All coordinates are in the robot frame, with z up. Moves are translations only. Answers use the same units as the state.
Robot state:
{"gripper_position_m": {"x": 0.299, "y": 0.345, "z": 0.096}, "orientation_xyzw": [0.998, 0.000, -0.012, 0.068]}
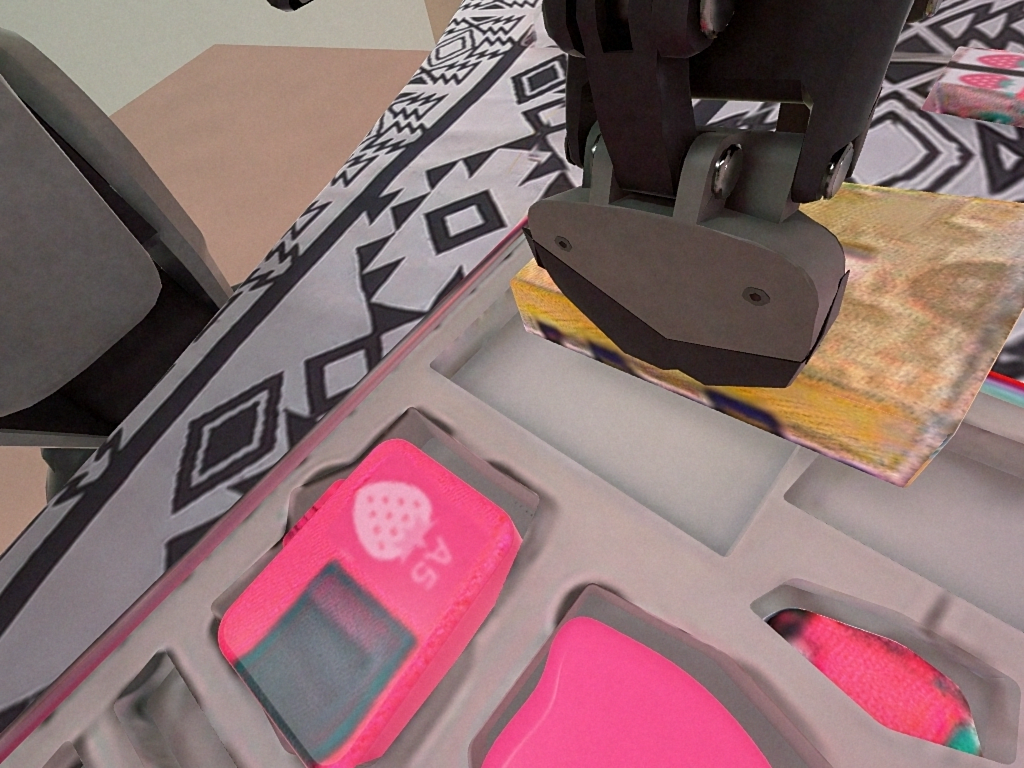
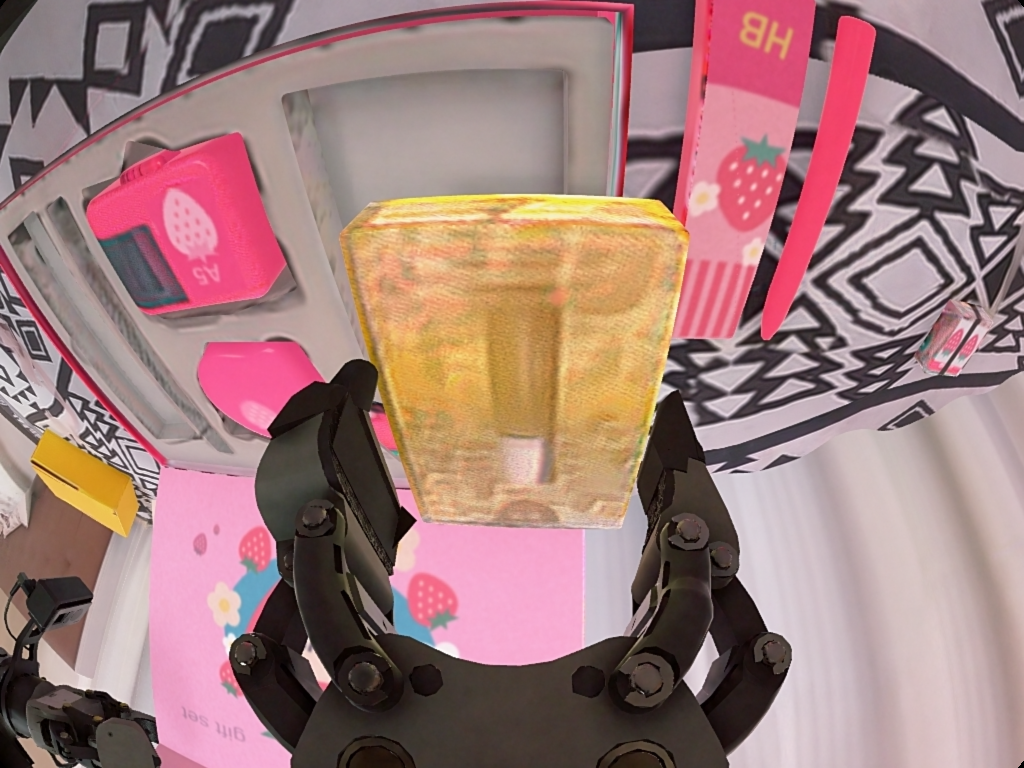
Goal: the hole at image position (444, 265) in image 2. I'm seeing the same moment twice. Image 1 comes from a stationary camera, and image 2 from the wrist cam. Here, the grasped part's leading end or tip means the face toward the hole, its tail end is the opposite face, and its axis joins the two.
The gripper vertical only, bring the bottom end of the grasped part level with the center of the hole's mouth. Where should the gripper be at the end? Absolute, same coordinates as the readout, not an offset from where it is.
{"x": 0.299, "y": 0.345, "z": 0.071}

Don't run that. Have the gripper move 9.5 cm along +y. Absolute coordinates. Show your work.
Now at {"x": 0.299, "y": 0.345, "z": 0.096}
Move by {"x": 0.000, "y": 0.095, "z": 0.000}
x: 0.299 + 0.000 = 0.299
y: 0.345 + 0.095 = 0.440
z: 0.096 + 0.000 = 0.096
Final answer: {"x": 0.299, "y": 0.440, "z": 0.096}
